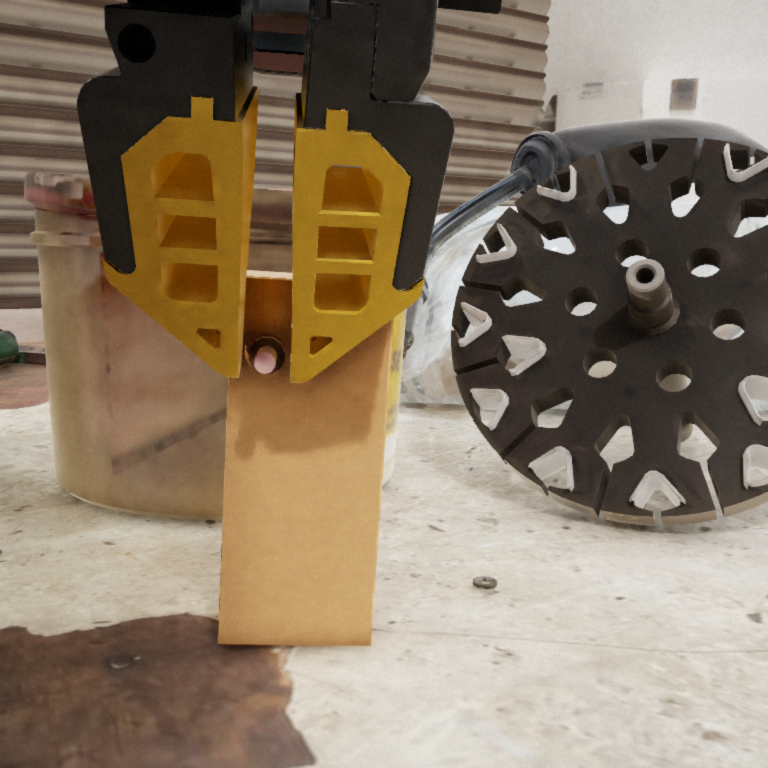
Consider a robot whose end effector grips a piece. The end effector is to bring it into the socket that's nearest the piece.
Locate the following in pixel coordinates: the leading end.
[267, 354]

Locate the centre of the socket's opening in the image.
[264, 352]

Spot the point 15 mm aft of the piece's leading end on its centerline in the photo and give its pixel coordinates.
[266, 361]

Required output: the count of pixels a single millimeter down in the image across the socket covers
4.3

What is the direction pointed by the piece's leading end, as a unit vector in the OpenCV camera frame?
[-0.11, -0.13, 0.98]

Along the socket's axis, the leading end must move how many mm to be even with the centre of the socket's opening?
Hard to tell when looking along the axis: probably 0 to 18 mm. A look from the side would settle it.

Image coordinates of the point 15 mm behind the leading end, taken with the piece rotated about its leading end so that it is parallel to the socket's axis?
[266, 364]

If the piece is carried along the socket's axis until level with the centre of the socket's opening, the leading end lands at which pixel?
[267, 352]

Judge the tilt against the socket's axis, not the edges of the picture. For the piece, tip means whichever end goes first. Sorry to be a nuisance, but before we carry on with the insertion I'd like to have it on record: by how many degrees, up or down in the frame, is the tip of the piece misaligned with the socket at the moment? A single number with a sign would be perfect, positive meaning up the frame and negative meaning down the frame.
-3°

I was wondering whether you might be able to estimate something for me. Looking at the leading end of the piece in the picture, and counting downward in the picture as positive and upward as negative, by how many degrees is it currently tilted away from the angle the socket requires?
+3°
